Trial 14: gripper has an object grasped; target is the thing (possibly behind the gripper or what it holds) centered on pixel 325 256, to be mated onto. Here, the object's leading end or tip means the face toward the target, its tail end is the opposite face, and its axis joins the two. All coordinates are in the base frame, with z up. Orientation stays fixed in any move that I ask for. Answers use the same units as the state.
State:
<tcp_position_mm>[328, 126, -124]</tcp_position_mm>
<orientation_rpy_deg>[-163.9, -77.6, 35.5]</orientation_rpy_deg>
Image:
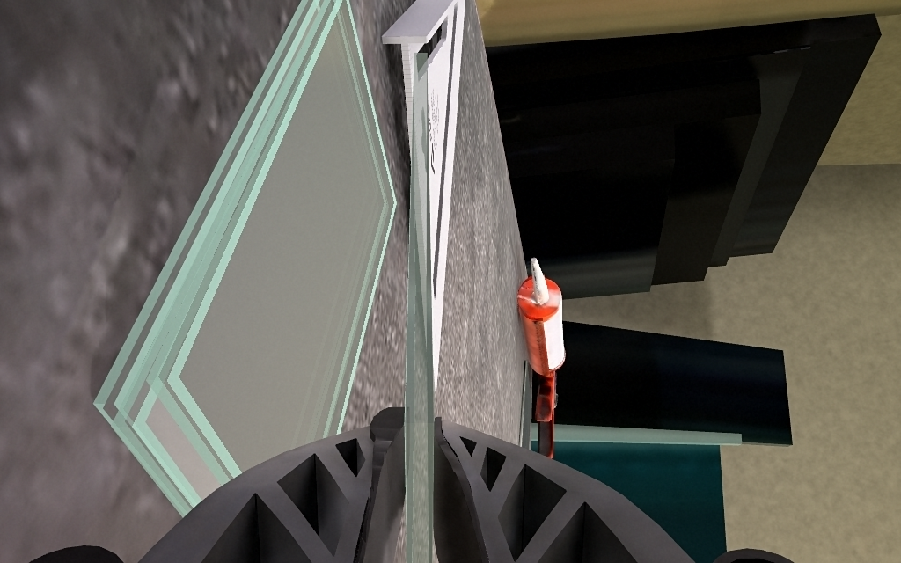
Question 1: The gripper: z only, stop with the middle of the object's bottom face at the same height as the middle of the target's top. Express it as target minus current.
[0, 0, -29]
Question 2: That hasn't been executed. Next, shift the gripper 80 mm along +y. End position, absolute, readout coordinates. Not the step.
[328, 206, -124]
